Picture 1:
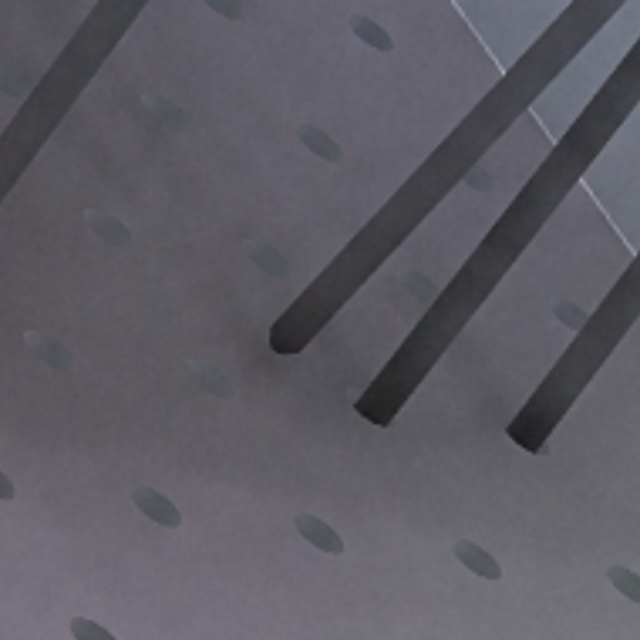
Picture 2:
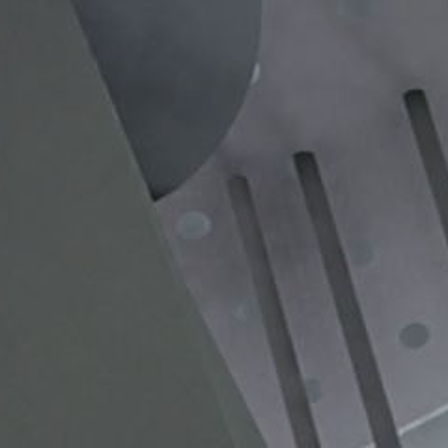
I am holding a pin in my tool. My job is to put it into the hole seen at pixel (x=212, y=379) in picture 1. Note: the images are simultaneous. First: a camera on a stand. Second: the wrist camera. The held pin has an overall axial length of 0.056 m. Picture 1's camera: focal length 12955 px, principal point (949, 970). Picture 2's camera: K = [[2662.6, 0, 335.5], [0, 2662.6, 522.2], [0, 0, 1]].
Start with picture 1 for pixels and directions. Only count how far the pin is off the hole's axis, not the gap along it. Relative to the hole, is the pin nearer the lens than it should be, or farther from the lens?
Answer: Farther
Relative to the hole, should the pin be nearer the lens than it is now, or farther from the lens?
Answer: Nearer
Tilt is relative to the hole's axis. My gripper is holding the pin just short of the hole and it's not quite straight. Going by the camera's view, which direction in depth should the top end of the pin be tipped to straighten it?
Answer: Away from the camera
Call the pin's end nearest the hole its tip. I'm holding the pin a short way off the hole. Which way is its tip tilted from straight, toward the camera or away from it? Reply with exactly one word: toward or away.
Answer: away
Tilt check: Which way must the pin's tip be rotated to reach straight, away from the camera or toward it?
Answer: The tip must be rotated 5° toward the camera.
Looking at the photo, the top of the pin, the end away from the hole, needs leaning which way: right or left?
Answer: left
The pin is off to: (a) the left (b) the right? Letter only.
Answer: b
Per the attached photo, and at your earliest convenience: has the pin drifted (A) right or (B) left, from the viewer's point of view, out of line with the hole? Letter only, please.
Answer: A
